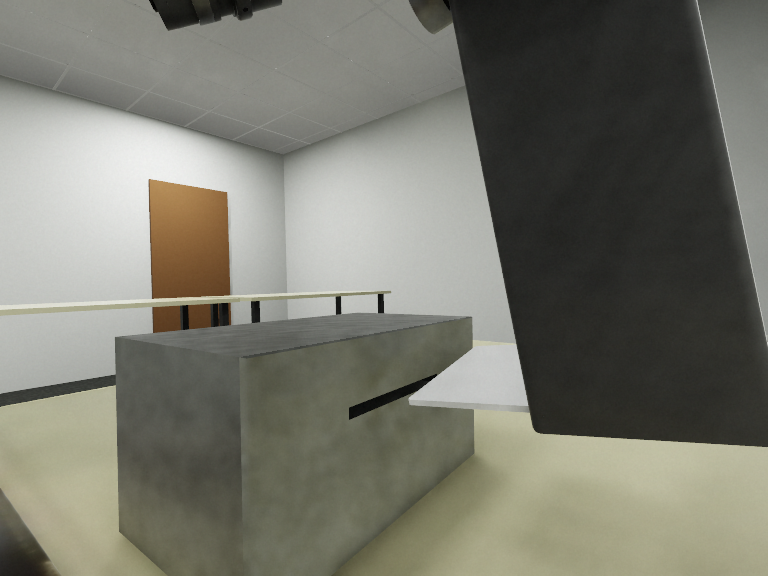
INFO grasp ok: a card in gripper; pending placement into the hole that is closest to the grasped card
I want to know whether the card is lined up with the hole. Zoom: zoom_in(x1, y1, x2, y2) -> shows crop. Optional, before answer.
zoom_in(300, 290, 550, 540)
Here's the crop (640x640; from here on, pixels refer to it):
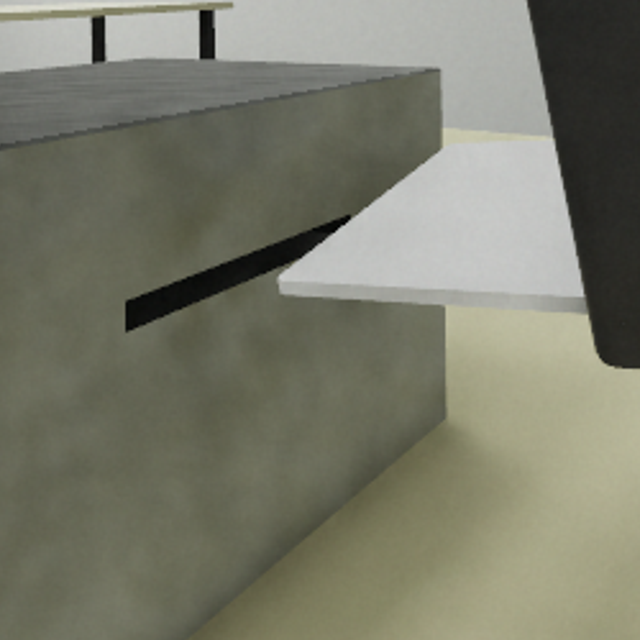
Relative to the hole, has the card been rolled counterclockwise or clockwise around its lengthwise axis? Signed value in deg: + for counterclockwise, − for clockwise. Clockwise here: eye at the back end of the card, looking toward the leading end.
10
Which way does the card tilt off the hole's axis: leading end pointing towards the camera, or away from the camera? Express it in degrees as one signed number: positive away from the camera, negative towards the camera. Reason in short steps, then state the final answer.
Leading end at x=376, y=207
10 mm back along its center line: x=484, y=207
If it were straight, that would be at x=485, y=221
The difference has a component of 1.6 px towards the camera
At about 4.66 px/mm, that's 1.6 / 4.66 = 0.3 mm
Its back end leans asin(0.3 / 10) = 2° that way, so its leading end points away from the camera
Answer: 2
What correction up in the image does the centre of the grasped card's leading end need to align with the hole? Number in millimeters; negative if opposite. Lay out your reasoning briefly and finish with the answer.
Leading end at x=376, y=207, hole at x=255, y=264
Gap along the axis ≈ 10.1 mm
Pushed straight in, it lands at x=279, y=194
Its miss has a component of 72.1 px up in the image
Scale that way ≈ 11.07 px/mm
Offset = 72.1 / 11.07 = 6.5 mm
Answer: -6.5
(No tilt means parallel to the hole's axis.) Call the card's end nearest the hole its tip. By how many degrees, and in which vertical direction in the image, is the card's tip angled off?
6° down
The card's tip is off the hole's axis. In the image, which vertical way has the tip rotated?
Down
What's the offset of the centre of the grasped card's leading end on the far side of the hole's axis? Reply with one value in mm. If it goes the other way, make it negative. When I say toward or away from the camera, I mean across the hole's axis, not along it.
2.5
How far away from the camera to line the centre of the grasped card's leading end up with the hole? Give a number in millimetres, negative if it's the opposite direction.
-2.5
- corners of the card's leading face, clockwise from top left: x=273, y=280, x=449, y=143, x=451, y=154, x=276, y=294
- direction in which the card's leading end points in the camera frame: [-0.79, 0.12, 0.60]
